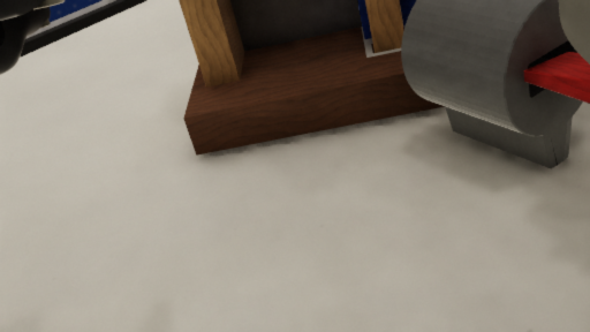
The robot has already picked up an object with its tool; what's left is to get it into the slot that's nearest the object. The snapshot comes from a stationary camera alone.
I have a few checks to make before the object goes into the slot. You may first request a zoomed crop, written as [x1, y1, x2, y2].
[470, 10, 590, 130]
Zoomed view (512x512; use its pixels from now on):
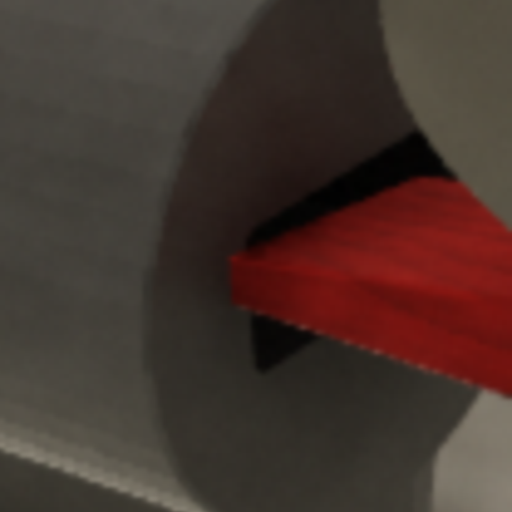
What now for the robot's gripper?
Turn the object 7.7° anticlockwise, as seen from its back end. Shift the object 7 mm further from the camera. Then slide it straight in.
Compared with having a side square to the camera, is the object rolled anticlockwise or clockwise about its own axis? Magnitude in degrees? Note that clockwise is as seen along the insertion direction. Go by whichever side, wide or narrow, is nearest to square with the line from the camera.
Anticlockwise, 24.5°
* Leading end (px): [323, 238]
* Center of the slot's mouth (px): [364, 236]
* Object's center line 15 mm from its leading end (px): [455, 269]
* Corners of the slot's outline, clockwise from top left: [244, 233], [471, 96], [476, 238], [255, 378]
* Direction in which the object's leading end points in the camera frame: [-0.56, -0.29, 0.78]
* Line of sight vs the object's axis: 53.7°
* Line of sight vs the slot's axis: 55.1°
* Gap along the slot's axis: 1 mm
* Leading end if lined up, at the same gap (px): [369, 237]
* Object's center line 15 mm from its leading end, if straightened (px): [455, 273]
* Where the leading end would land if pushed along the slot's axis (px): [318, 237]
